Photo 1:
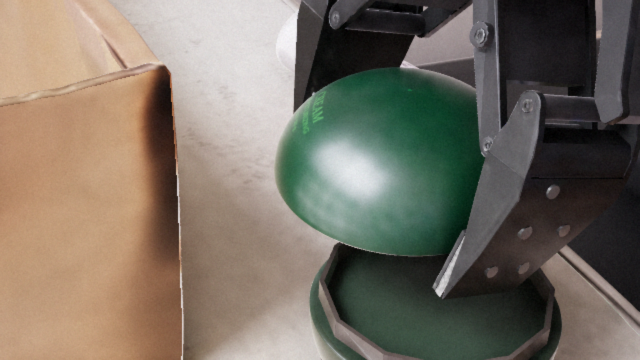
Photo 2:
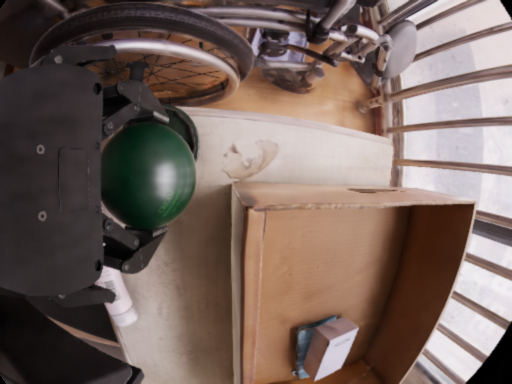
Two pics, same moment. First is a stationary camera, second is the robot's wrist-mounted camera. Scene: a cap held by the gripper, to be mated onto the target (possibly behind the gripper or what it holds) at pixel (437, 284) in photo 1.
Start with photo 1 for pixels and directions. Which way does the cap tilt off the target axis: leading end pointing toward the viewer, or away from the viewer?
away

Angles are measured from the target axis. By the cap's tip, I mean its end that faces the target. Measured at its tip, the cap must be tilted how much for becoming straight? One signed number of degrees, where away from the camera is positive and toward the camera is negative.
-3°

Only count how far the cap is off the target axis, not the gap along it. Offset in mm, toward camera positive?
-16.9 mm
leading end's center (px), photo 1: [401, 173]
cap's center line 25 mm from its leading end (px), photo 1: [408, 103]
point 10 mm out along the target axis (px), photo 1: [441, 258]
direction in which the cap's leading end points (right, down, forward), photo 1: [-0.04, 0.80, 0.61]
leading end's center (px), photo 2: [145, 175]
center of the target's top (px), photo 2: [154, 146]
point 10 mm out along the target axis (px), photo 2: [150, 145]
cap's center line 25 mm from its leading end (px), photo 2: [133, 177]
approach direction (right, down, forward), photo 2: [-0.18, -0.15, 0.97]
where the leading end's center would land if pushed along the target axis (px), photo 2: [155, 173]
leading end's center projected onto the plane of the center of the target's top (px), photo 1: [393, 244]

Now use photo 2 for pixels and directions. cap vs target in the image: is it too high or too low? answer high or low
low

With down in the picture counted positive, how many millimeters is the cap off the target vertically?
22.4 mm
